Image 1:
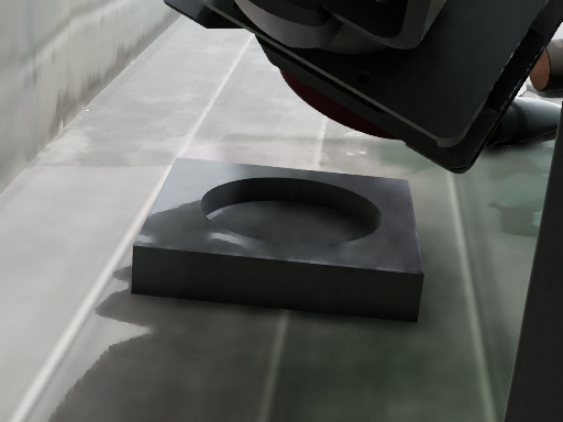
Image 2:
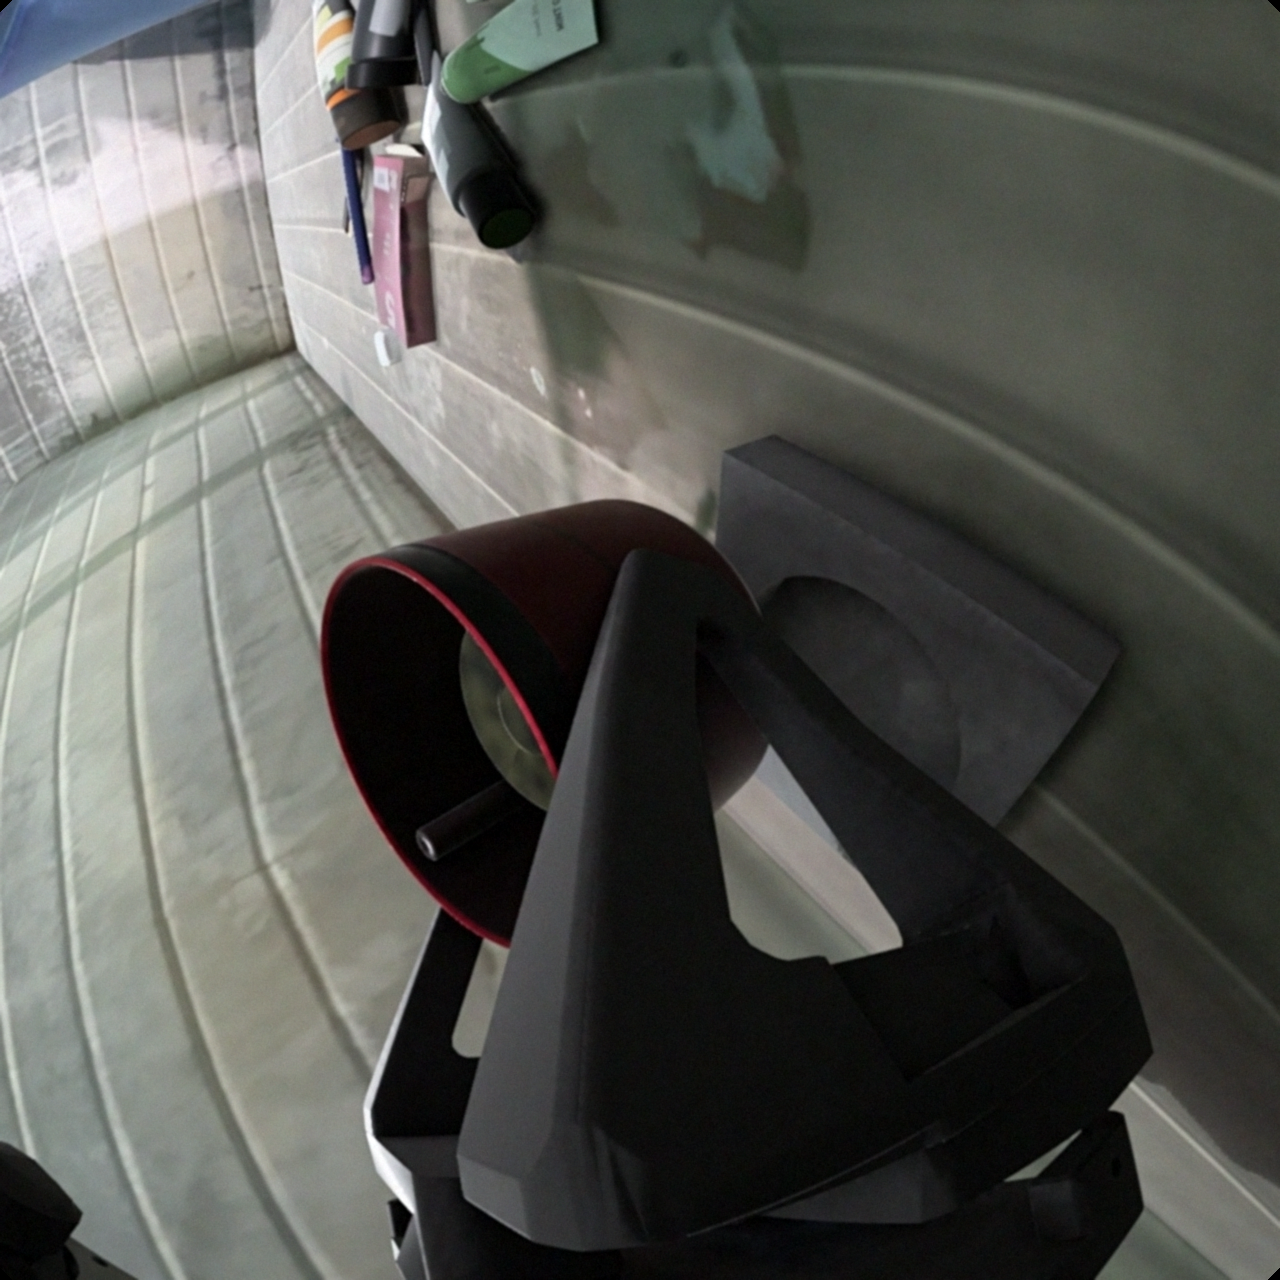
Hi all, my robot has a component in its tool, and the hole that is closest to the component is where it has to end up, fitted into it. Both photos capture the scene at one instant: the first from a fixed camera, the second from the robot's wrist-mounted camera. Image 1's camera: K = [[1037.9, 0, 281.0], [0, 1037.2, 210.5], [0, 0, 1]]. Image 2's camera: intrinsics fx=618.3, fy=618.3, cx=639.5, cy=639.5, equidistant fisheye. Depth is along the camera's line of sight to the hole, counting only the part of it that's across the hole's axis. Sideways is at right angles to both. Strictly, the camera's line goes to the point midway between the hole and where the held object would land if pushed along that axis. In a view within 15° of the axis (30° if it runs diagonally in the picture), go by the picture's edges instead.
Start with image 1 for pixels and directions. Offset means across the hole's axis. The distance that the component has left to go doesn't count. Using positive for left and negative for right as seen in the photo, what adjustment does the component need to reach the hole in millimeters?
+20.1 mm

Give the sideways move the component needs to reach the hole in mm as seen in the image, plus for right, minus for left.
-20.1 mm

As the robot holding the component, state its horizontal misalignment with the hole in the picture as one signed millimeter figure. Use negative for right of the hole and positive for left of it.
-20.1 mm

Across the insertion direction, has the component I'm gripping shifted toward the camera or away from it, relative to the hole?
It has shifted away from the camera.

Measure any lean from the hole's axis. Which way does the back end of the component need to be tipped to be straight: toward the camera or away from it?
The back end needs to be tipped away from the camera.

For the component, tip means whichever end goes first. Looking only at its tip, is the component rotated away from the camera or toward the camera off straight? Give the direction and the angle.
Away from the camera, 12.8°

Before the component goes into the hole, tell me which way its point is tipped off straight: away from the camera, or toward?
Away

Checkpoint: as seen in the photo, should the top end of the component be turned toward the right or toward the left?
left

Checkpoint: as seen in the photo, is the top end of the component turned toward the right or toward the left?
right
